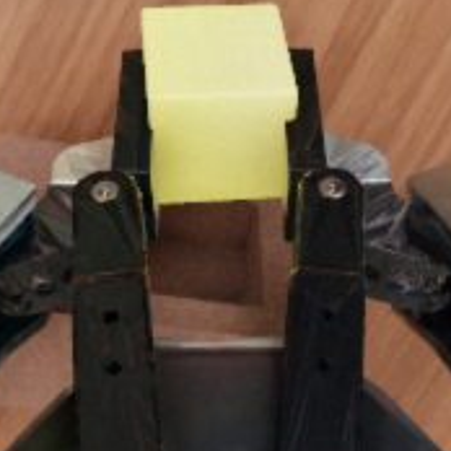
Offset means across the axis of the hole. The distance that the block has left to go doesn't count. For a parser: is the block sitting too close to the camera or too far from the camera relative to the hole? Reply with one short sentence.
It is too far from the camera.
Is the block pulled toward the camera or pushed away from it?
pushed
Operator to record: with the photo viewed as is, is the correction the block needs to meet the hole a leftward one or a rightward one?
Rightward
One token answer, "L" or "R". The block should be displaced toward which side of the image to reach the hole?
R
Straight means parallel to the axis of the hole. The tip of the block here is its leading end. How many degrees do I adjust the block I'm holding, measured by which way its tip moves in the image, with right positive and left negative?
-11°
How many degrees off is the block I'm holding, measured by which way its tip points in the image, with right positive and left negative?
11°
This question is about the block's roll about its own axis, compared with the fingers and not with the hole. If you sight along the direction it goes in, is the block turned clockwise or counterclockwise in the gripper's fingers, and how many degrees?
Counterclockwise, 5 degrees
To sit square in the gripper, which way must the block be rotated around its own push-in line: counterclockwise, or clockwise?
It must be rotated clockwise, by 5 degrees.
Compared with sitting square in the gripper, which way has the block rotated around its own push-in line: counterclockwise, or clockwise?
It has rotated counterclockwise, by 5 degrees.
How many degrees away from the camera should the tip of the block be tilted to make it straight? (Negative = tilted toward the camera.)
-4°
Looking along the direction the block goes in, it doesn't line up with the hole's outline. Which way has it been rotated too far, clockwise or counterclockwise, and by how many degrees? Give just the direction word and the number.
counterclockwise 5
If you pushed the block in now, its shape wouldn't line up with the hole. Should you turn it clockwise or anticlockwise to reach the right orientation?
Turn it clockwise.
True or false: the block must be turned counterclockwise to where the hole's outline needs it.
False
